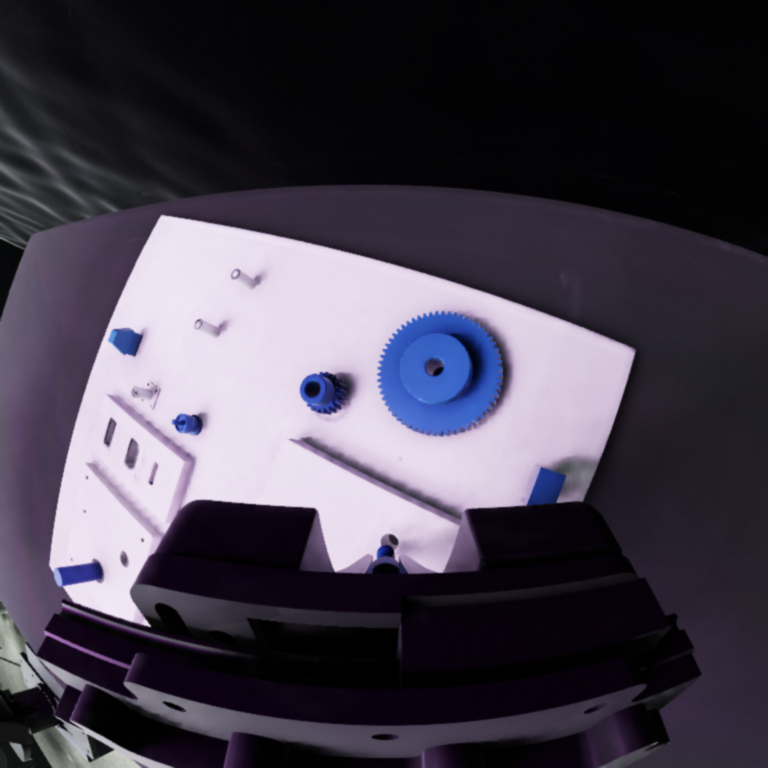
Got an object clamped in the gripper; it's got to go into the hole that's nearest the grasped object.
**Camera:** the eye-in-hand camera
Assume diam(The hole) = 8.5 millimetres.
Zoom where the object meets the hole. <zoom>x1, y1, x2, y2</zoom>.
<zoom>310, 490, 410, 590</zoom>
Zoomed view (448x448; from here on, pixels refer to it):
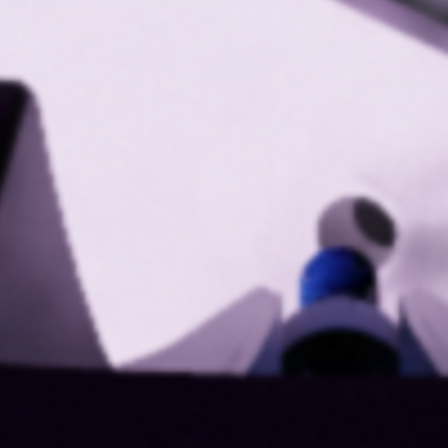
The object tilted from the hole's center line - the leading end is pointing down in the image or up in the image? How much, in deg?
up, 7°
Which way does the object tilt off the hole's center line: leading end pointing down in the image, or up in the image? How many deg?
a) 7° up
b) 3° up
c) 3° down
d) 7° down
a
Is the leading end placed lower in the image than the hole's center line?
yes
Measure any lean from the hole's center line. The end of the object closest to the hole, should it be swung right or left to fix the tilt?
It should be swung right.
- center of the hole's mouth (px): (356, 235)
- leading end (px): (339, 280)
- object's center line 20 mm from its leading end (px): (339, 356)
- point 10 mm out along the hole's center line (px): (329, 254)
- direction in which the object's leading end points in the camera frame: [0.00, 0.06, 1.00]
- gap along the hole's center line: 9 mm
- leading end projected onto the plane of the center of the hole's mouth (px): (362, 261)
